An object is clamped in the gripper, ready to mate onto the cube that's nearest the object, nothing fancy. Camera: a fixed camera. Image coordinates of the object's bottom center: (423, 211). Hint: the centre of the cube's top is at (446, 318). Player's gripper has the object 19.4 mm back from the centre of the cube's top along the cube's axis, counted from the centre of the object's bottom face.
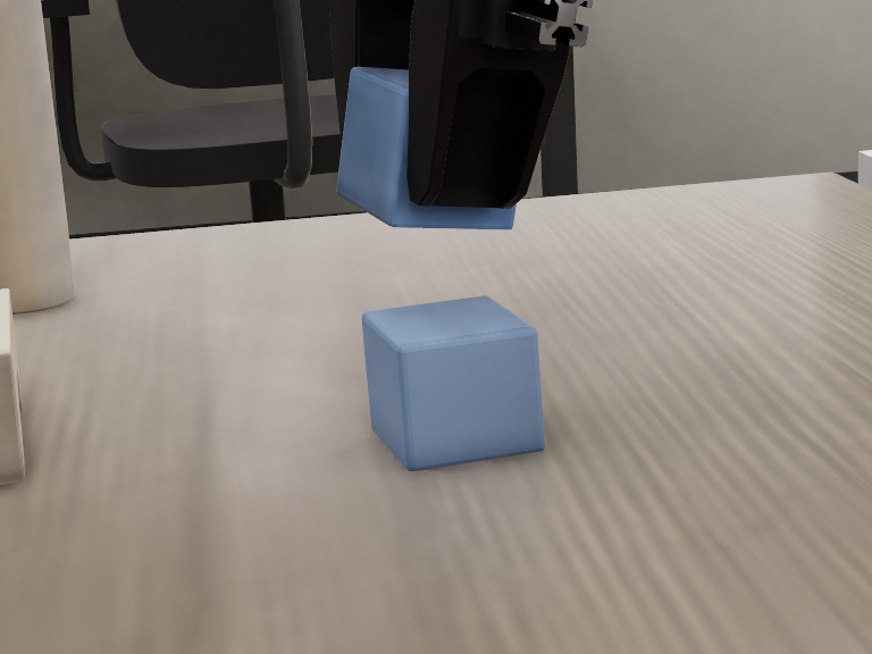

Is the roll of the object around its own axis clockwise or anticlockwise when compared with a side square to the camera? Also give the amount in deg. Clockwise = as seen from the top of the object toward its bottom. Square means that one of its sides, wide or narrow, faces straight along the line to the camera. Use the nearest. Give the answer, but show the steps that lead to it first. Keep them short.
Across its bottom, its midline runs from (361, 209) to (482, 212)
Square to the camera, that would run from (355, 202) to (490, 220)
So it's rolled about 27° anticlockwise
=> anticlockwise, 27°
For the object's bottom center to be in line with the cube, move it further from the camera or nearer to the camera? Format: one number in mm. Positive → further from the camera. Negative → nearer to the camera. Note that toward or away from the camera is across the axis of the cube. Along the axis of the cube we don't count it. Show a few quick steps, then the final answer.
Bottom at (423, 211), cube at (446, 318)
Gap along the axis ≈ 19.4 mm
Pushed straight on, it lands at (428, 300)
Its miss has a component of 18.6 px further from the camera
Scale that way ≈ 1.24 px/mm
Offset = 18.6 / 1.24 = 15.0 mm
=> -15.0
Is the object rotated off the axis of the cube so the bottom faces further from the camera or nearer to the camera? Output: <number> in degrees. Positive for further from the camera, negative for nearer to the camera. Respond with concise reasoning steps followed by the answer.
If it were straight, the object would be seen about 78° from end-on
It's seen about 78° from end-on
Its top leans 78 - 78 = 0°
=> 0
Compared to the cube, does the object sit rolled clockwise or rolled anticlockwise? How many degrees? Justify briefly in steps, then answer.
Across its bottom, its midline runs from (361, 209) to (482, 212)
Matched to the cube, that would run from (357, 207) to (486, 215)
So it's rolled about 9° anticlockwise
=> anticlockwise, 9°
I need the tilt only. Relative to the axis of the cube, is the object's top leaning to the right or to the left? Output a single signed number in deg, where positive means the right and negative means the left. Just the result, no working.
11
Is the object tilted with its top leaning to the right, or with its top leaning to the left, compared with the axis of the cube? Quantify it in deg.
right, 11°
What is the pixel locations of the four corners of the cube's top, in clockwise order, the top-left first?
(359, 310), (490, 293), (538, 326), (397, 346)
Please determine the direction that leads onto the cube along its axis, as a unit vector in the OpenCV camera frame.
[0.06, 0.96, 0.27]
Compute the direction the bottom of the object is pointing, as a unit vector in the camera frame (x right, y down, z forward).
[-0.13, 0.95, 0.27]
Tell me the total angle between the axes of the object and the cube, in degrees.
11°
